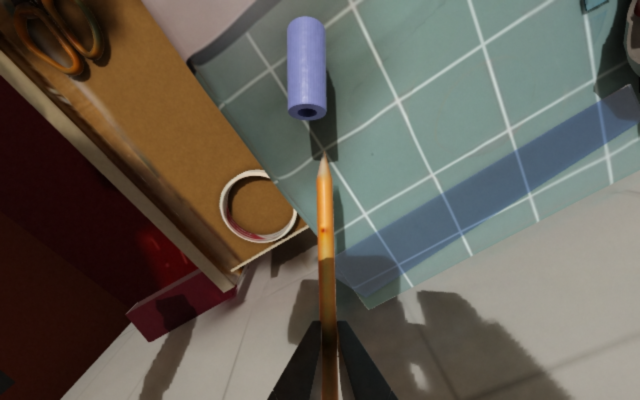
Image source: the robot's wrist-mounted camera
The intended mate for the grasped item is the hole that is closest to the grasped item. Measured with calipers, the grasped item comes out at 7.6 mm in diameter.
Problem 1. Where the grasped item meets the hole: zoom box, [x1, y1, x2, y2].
[260, 60, 390, 190]
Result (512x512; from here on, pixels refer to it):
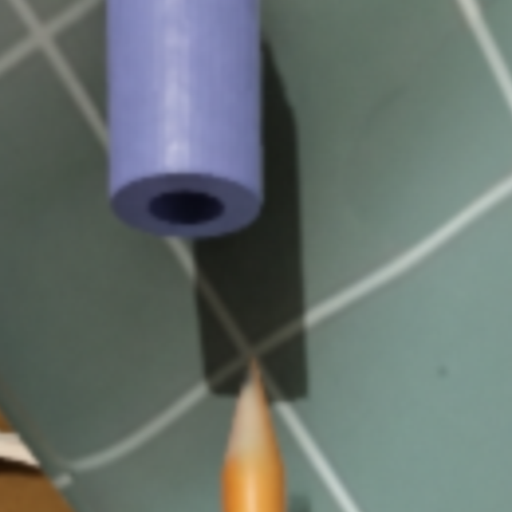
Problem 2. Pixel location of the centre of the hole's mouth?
[186, 208]
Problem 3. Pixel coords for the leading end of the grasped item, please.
[250, 355]
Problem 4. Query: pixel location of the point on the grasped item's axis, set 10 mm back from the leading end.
[252, 437]
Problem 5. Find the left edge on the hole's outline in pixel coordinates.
[147, 208]
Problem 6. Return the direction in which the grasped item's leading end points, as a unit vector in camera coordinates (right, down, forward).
[-0.02, -1.00, 0.08]
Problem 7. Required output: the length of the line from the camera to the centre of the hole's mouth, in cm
9.9 cm
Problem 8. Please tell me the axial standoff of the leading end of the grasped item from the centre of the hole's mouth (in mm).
15.8 mm
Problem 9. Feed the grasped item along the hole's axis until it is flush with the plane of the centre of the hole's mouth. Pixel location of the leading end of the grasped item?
[249, 224]
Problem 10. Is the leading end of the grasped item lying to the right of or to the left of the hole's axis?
Right
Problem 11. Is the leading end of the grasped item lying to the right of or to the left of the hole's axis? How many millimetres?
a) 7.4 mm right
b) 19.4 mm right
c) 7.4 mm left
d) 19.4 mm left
a
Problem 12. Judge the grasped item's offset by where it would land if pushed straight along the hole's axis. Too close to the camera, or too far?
Too far.
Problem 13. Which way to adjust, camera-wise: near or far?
Near.
